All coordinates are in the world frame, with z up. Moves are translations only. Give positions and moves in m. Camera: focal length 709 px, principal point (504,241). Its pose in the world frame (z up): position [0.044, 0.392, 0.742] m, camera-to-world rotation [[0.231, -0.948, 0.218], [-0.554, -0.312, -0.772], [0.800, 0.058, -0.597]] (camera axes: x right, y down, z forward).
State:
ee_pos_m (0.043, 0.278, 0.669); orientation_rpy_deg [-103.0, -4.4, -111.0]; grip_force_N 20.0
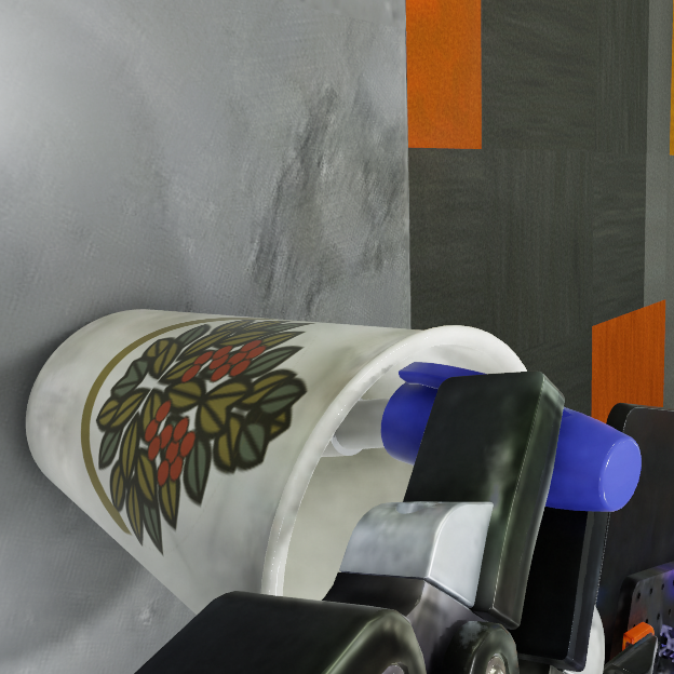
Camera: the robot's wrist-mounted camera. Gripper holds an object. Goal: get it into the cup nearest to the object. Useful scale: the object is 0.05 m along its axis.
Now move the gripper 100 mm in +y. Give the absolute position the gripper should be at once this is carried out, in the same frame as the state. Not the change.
(0.043, 0.378, 0.669)
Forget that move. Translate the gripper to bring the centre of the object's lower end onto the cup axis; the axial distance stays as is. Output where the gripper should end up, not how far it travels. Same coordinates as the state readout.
(0.021, 0.256, 0.669)
